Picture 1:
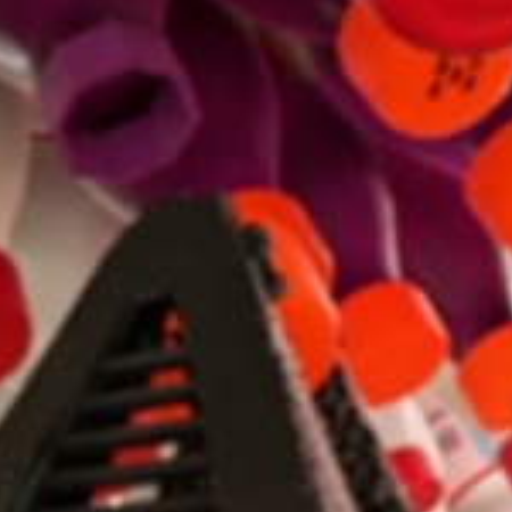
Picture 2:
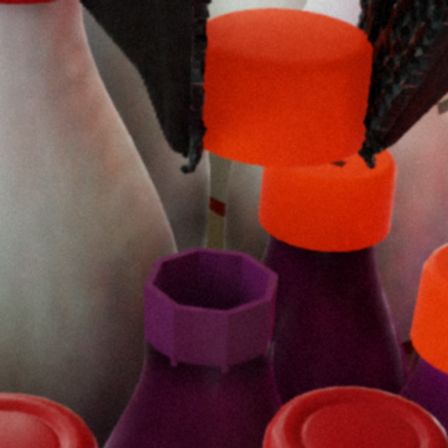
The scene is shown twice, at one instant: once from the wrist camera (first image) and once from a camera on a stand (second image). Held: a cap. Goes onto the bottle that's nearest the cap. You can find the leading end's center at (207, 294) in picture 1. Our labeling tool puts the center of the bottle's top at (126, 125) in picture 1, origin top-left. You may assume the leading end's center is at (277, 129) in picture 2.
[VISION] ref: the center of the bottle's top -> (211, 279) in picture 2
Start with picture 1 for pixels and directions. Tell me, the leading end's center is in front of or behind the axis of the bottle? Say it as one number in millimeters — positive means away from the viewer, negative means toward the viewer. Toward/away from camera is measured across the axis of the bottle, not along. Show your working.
Picture 1: leading end at (207, 294), bottle at (126, 125)
Picture 2: leading end at (277, 129), bottle at (211, 279)
Let g be the gap along the axis, d the offset away from picture 1's camera, and s the offset to the right in picture 1
s ≈ -0.1 mm
In picture 1 it looks 26.9 mm out along the axis: 0.65 g + 0.76 d = 26.9
In picture 2 it looks 25.3 mm out along the axis: 0.87 g - 0.06 d + 0.49 s = 25.3
Solving: g = 29.8 mm, d = 9.9 mm
Answer: 9.9
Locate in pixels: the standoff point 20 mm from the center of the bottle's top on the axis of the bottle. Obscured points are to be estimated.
(165, 206)
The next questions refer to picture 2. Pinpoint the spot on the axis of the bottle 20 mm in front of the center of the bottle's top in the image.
(215, 177)
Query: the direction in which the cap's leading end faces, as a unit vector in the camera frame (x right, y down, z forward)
[-0.05, 0.79, 0.61]
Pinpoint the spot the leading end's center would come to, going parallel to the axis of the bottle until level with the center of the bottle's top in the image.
(266, 285)
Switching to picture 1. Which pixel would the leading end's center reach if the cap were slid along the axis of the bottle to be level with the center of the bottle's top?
(146, 167)
